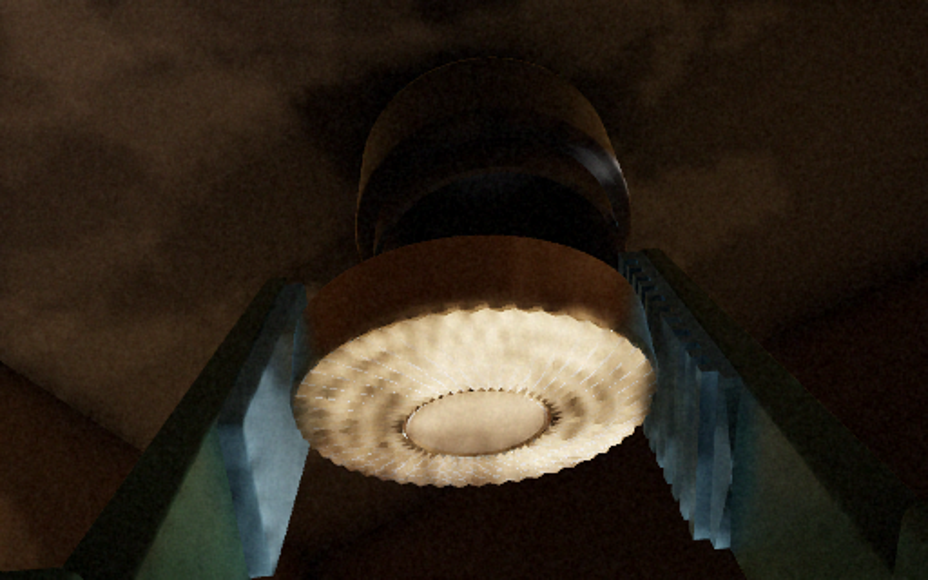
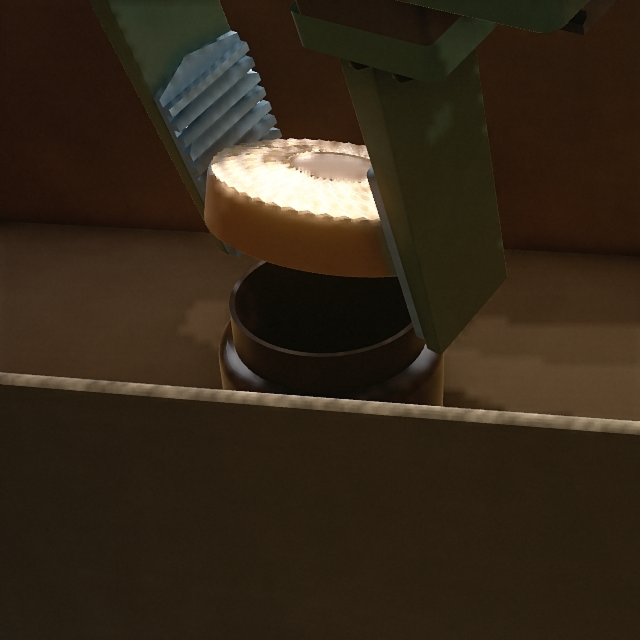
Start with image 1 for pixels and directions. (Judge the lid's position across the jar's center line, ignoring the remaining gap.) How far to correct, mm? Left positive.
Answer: -6.0 mm
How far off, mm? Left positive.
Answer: 6.0 mm
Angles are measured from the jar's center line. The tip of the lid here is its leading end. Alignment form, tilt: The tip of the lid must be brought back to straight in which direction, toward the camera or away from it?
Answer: The tip must be brought back 15° away from the camera.
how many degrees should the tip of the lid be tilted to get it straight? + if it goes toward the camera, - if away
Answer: -15°
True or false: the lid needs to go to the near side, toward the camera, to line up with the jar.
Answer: False
